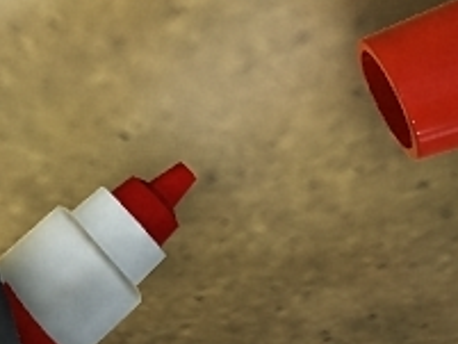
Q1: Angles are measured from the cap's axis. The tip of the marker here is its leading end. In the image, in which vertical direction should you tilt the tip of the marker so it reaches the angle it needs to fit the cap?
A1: Down
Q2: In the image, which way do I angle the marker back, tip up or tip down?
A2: Tip down
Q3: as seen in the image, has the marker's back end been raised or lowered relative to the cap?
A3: it's been lowered.
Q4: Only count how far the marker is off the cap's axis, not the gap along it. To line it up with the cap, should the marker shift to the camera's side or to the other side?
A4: the other side
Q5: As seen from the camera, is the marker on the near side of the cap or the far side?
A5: near
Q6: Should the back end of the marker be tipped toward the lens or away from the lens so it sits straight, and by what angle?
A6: Away from the lens, 17°
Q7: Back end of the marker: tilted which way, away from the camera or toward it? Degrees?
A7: Toward the camera, 17°
